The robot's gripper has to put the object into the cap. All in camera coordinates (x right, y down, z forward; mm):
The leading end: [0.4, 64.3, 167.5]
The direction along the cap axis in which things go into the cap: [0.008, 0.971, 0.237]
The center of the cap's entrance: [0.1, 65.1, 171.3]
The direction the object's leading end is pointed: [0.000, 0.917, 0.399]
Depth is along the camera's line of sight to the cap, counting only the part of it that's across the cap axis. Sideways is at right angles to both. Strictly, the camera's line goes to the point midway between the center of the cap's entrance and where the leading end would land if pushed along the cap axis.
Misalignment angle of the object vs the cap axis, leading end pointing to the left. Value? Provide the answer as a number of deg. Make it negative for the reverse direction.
0.4

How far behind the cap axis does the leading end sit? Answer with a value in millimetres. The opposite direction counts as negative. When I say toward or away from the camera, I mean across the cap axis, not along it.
-3.6

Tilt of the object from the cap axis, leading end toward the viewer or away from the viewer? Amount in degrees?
away, 9.8 deg
